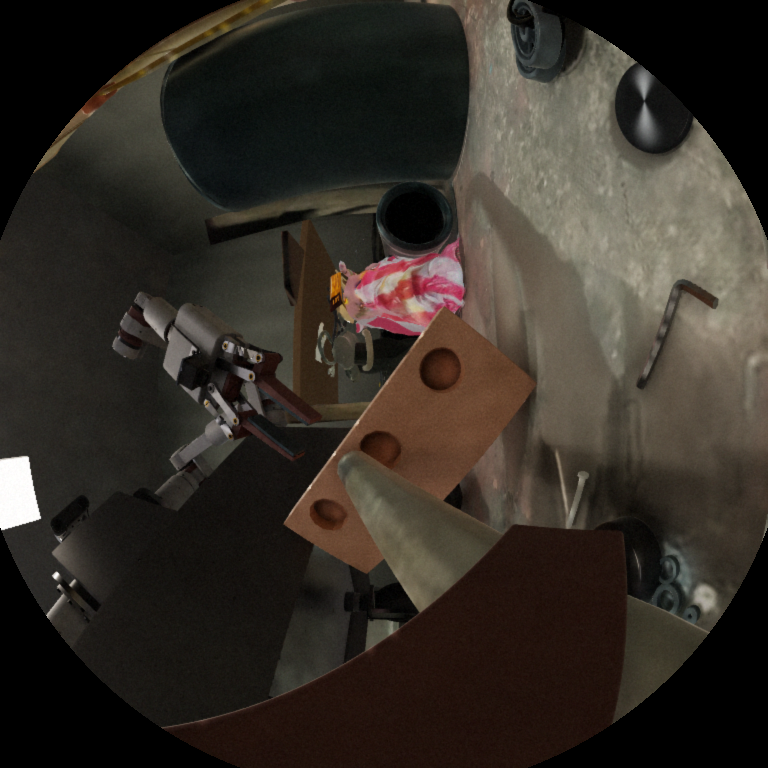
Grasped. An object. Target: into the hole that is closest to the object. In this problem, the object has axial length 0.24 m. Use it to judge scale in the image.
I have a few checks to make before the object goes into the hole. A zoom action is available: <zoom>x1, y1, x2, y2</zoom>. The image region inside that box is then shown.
<zoom>280, 420, 440, 580</zoom>
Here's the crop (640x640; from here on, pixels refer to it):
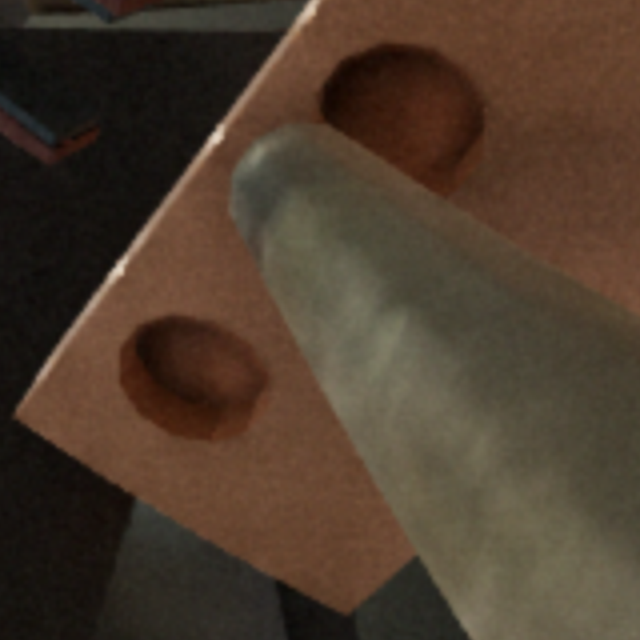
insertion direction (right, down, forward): [0.05, -0.14, 0.99]
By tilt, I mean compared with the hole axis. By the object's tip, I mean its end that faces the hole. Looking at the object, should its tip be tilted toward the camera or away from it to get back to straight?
toward
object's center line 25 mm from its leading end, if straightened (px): [279, 256]
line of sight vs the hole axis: 22°
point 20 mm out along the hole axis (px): [392, 170]
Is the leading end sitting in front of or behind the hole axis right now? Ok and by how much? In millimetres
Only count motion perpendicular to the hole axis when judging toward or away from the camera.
15 mm behind
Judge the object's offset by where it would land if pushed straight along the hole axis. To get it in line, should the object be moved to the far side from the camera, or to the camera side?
To the camera side, 15 mm.
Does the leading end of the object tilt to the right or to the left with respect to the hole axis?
left
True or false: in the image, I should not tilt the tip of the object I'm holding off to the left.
True
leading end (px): [301, 192]
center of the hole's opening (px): [399, 127]
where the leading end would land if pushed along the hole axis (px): [308, 174]
